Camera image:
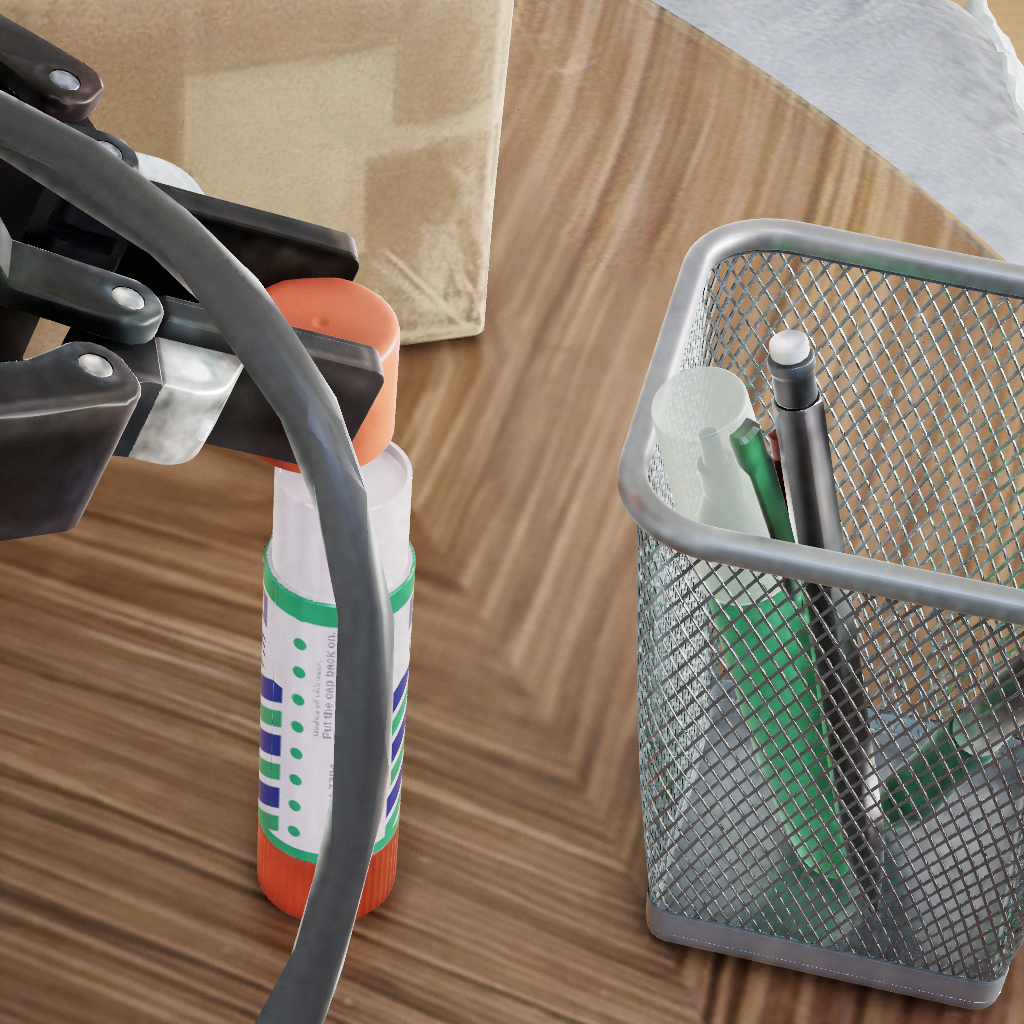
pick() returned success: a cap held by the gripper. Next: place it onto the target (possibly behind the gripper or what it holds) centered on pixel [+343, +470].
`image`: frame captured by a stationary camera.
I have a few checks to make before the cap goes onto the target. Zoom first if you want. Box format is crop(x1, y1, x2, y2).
crop(160, 240, 560, 640)
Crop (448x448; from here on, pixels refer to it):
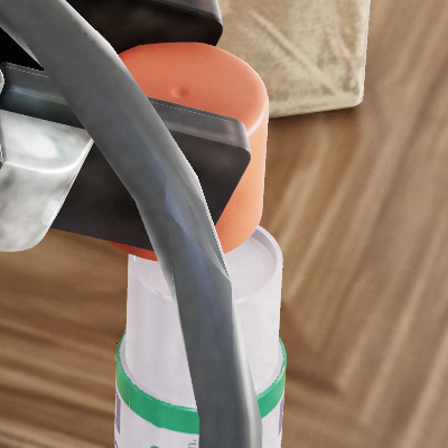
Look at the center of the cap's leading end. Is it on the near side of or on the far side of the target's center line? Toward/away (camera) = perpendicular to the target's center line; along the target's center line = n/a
near side
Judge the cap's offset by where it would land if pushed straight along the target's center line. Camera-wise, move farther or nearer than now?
Farther
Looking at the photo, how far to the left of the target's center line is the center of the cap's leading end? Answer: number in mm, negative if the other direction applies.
5.1
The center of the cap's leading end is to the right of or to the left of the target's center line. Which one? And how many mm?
left, 5.1 mm
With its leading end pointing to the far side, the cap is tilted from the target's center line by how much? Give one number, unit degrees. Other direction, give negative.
3
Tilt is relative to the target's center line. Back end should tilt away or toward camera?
away
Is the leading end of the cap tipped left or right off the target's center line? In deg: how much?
left, 1 degree
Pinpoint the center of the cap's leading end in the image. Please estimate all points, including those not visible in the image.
(173, 204)
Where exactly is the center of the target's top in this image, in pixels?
(205, 257)
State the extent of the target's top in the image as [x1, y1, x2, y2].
[128, 210, 283, 306]
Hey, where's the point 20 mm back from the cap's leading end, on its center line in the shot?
(179, 100)
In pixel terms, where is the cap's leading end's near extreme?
(170, 264)
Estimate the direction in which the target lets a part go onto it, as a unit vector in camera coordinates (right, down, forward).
[-0.07, 0.77, 0.63]
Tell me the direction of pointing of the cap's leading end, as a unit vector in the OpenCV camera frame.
[-0.08, 0.73, 0.67]
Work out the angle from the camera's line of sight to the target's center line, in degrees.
51 degrees
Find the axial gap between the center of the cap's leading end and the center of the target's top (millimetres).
12.2 mm
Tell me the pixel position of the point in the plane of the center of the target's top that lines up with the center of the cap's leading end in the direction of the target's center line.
(171, 269)
